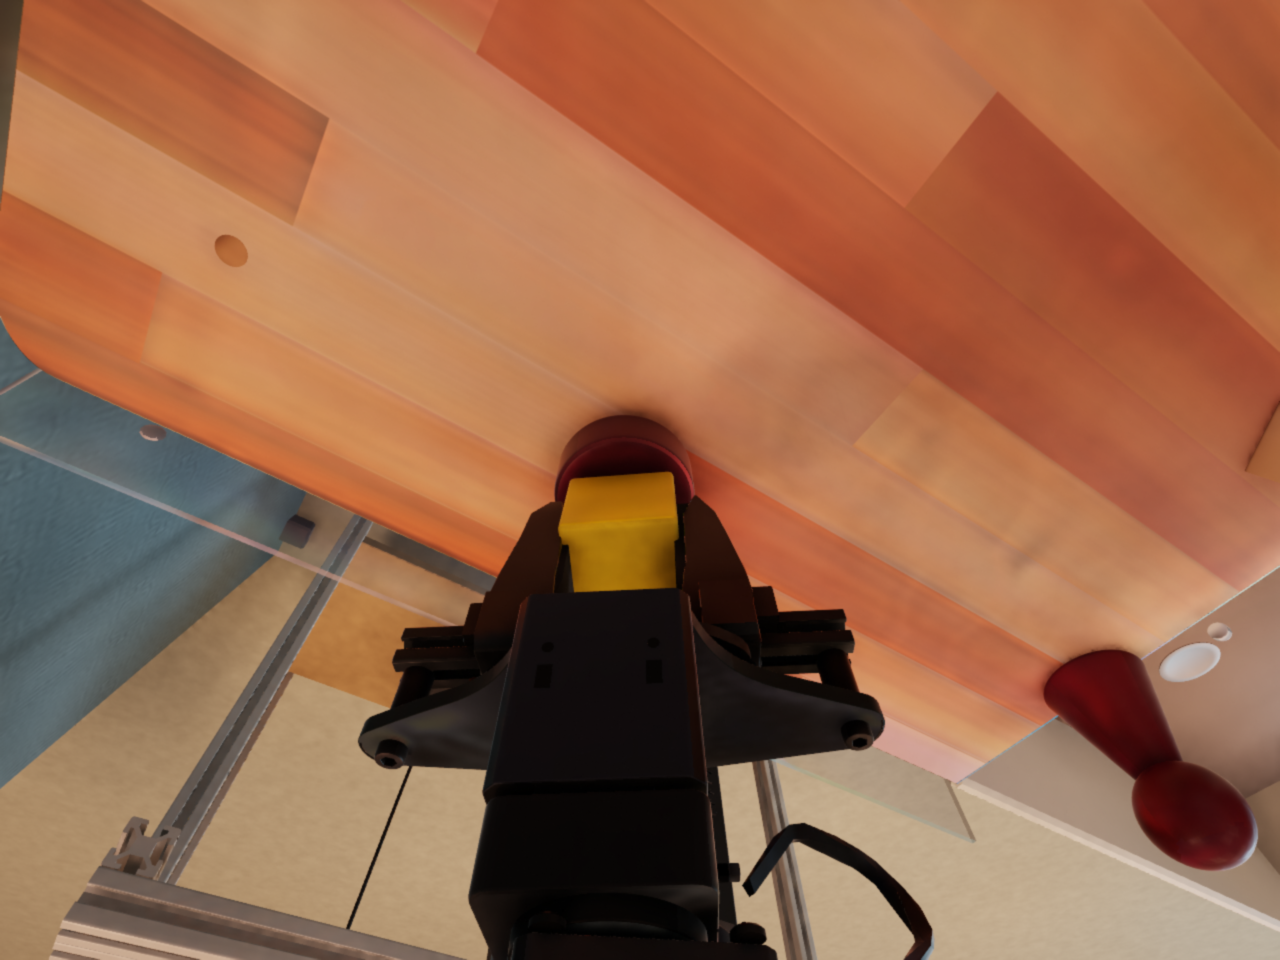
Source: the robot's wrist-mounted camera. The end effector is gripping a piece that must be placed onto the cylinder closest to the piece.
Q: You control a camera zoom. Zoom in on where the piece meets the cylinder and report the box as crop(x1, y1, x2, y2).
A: crop(550, 410, 810, 670)
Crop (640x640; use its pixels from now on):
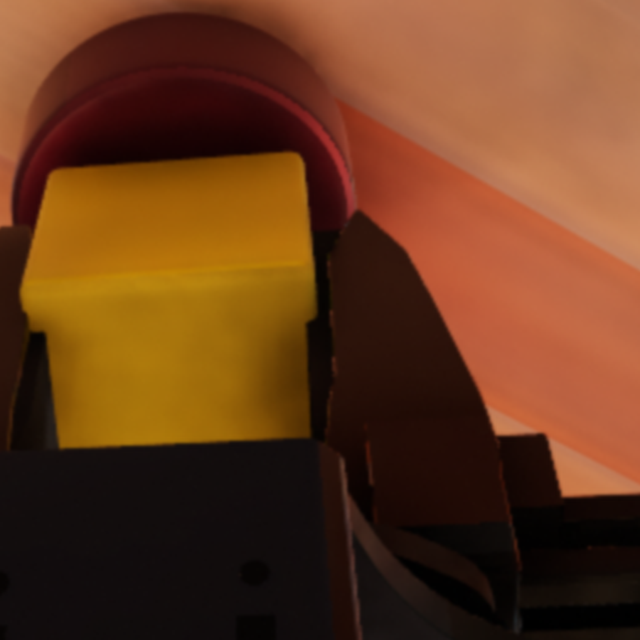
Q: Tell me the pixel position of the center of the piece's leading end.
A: (185, 266)
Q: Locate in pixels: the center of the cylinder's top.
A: (183, 223)
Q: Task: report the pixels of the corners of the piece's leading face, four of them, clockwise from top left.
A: (47, 166), (302, 147), (316, 362), (77, 378)
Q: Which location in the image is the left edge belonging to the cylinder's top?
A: (11, 221)
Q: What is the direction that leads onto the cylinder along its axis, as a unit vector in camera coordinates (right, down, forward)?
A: [-0.01, -0.53, 0.85]
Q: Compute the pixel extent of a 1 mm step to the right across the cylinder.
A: 8.2
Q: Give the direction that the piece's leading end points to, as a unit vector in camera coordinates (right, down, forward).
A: [0.01, -0.41, 0.91]
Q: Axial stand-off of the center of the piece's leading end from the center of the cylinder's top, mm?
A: 4.7 mm
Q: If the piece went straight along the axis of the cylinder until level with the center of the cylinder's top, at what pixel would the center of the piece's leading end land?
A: (186, 244)
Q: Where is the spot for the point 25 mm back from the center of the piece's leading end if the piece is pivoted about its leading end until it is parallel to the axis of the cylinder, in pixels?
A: (184, 403)
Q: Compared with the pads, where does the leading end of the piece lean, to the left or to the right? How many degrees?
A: 0°
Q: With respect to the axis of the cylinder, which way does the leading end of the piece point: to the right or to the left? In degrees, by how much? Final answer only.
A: Right, 1°
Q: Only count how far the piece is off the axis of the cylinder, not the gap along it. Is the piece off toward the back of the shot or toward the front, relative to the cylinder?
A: Toward the back
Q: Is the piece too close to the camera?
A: No.
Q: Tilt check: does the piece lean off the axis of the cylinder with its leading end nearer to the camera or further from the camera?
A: Further
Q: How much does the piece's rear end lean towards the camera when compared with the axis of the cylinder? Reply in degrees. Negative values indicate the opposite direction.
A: 8
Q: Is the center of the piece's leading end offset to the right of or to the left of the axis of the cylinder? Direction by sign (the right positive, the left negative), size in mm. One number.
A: 0.4
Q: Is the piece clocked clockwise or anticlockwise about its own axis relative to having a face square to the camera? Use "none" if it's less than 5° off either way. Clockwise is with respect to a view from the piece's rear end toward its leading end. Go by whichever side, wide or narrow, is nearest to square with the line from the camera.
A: Anticlockwise
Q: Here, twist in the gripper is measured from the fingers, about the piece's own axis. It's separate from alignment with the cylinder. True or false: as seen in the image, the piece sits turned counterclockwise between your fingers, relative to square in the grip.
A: True
